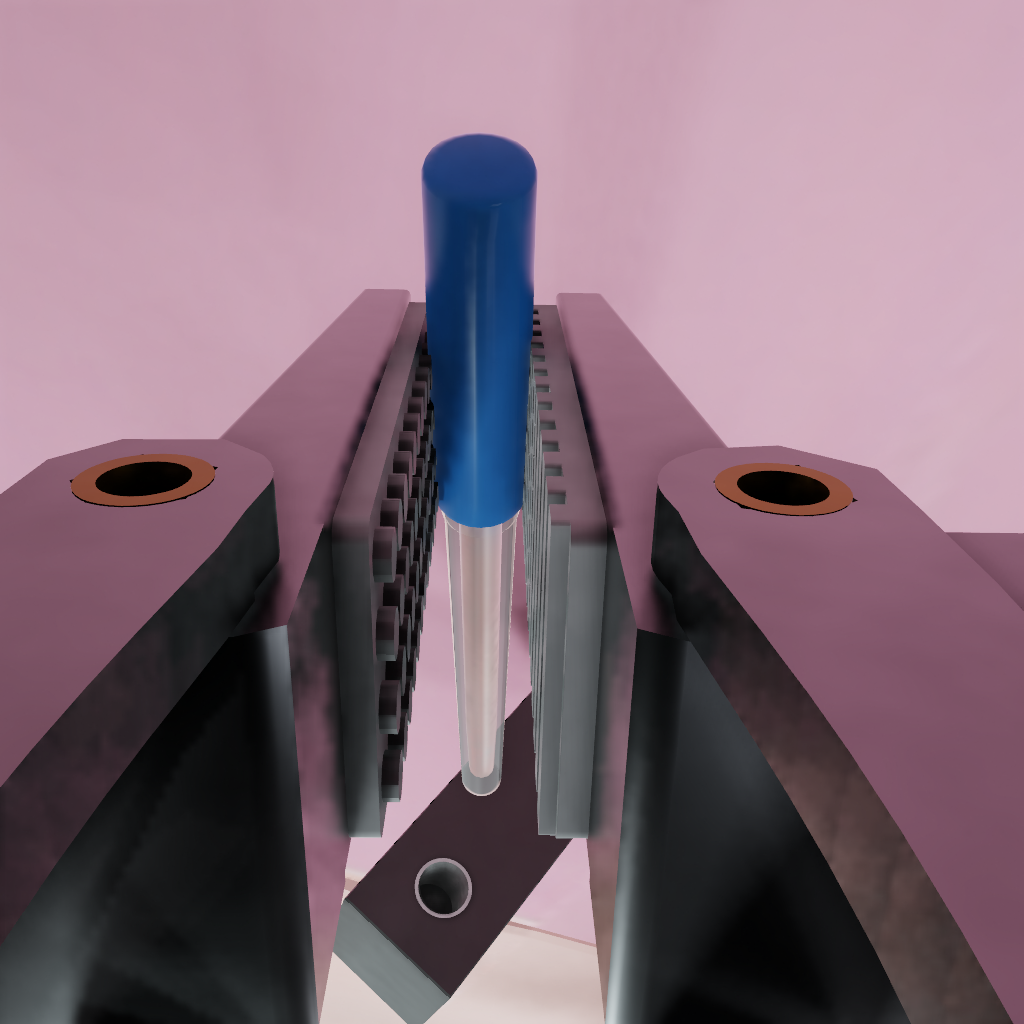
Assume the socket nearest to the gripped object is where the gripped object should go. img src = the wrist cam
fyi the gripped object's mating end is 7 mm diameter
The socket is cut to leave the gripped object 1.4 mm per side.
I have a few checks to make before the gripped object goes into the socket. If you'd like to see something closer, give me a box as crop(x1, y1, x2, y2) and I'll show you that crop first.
crop(300, 690, 610, 1000)
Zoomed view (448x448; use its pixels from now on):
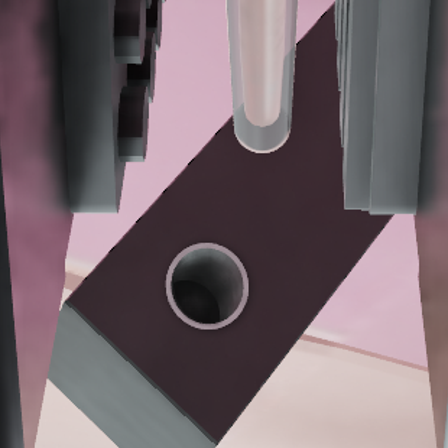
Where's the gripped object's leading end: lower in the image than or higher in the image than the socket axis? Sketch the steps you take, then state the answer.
Leading end at x=262, y=128, socket at x=207, y=285
Gap along the axis ≈ 32.1 mm
Pushed straight in, it lands at x=209, y=212
Its miss has a component of 72.9 px up in the image
Scale that way ≈ 7.51 px/mm
Offset = 72.9 / 7.51 = 9.7 mm
So: Higher
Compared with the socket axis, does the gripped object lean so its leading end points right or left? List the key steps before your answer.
Leading end at x=262, y=128
30 mm back along its center line: x=261, y=21
If it were straight, that would be at x=327, y=24
The difference has a component of 64.1 px left
At about 9.43 px/mm, that's 64.1 / 9.43 = 6.8 mm
Its back end leans asin(6.8 / 30) = 13° that way, so its leading end points right
So: Right
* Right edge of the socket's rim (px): x=243, y=288
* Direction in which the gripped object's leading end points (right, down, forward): [-0.02, 0.58, 0.81]
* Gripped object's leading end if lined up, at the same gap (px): x=261, y=209
